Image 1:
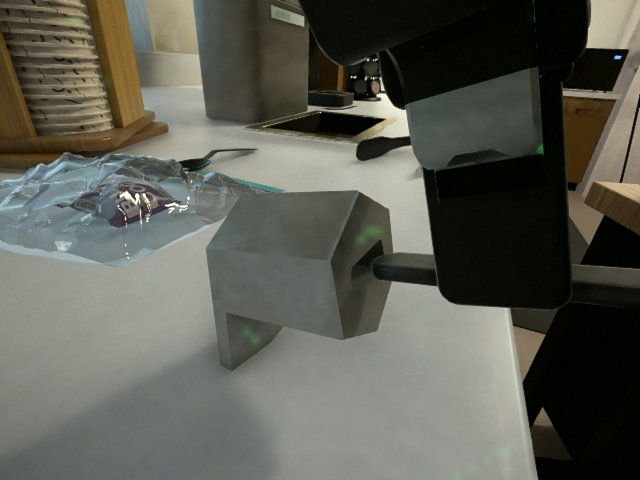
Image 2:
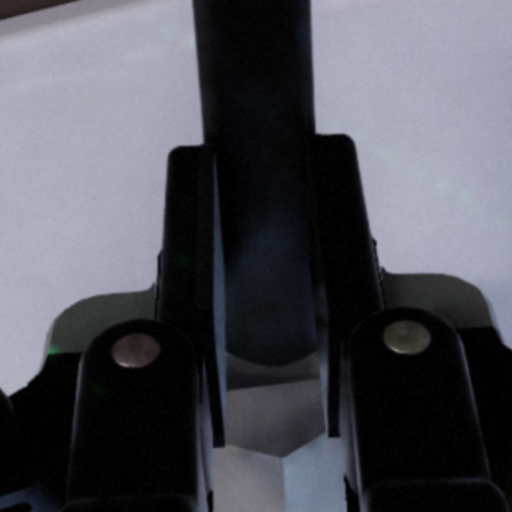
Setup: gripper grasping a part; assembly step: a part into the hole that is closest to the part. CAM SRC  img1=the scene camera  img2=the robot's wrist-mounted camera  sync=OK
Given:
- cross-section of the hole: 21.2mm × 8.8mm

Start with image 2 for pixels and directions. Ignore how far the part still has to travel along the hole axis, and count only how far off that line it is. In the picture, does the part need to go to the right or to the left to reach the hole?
It needs to go to the left.
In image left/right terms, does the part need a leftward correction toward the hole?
Yes
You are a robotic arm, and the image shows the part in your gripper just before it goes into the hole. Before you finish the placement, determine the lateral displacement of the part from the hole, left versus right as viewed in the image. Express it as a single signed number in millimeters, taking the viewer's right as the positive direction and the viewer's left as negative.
+1.5 mm
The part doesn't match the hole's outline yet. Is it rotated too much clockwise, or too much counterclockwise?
It's rotated too much clockwise.
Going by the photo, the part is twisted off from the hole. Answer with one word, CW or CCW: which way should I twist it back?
CCW
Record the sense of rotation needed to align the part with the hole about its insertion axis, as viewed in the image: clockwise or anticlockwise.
anticlockwise
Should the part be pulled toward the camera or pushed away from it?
pushed
